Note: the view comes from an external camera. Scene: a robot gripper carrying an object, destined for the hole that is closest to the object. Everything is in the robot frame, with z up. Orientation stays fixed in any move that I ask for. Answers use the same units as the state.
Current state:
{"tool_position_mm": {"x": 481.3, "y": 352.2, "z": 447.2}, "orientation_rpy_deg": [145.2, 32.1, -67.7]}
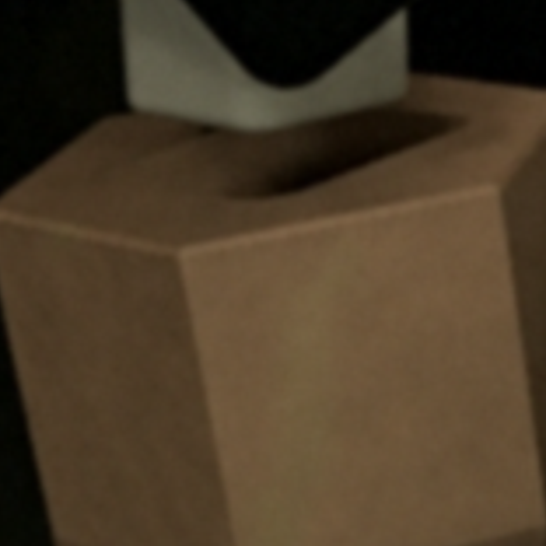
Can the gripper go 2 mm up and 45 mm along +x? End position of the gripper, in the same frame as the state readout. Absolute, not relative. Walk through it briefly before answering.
Now at {"x": 481.3, "y": 352.2, "z": 447.2}
Move by {"x": 45.0, "y": 0.0, "z": 2.0}
x: 481.3 + 45.0 = 526.3
y: 352.2 + 0.0 = 352.2
z: 447.2 + 2.0 = 449.2
So: {"x": 526.3, "y": 352.2, "z": 449.2}
